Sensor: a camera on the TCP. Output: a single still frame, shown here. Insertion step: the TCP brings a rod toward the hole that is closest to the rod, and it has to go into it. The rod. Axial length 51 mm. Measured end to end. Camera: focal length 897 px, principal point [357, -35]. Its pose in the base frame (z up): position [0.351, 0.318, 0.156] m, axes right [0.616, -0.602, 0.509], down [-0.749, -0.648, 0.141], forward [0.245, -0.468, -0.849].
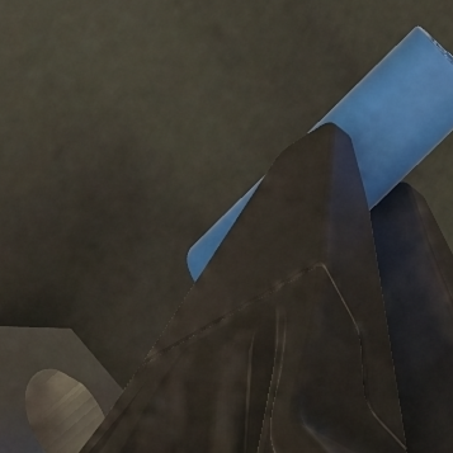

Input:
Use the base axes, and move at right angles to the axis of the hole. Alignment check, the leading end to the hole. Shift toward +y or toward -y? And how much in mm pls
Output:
+y, 5.5 mm
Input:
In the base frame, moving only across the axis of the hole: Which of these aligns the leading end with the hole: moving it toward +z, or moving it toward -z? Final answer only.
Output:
+z
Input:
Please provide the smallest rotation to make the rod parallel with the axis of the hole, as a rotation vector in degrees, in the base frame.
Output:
[1, -1, -3]
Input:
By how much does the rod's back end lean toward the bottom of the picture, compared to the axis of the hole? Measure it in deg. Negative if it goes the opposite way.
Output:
-4
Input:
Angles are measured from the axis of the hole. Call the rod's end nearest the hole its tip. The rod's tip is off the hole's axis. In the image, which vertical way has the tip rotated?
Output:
Down
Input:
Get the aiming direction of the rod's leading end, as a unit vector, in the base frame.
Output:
[-0.95, -0.06, -0.31]
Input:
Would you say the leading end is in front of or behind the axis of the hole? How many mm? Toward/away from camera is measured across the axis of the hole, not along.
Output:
Behind, 9.6 mm
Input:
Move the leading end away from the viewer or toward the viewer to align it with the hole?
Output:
Toward
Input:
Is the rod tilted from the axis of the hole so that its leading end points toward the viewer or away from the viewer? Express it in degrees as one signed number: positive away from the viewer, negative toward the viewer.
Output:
+1
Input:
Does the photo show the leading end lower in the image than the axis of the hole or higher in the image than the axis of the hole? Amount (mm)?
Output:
Higher, 0.5 mm
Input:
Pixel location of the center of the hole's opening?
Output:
[70, 420]
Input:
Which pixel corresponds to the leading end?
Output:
[217, 289]
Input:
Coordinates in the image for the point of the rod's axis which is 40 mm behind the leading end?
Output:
[402, 108]
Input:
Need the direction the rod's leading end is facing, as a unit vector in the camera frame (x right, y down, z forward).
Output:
[-0.71, 0.70, 0.06]
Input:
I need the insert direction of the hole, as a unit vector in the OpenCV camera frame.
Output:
[-0.75, 0.66, 0.06]
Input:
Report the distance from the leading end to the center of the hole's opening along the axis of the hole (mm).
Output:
25.0 mm
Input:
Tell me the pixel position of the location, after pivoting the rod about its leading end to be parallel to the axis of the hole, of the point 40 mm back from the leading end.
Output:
[414, 120]
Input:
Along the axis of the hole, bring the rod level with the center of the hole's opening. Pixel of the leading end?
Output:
[97, 392]
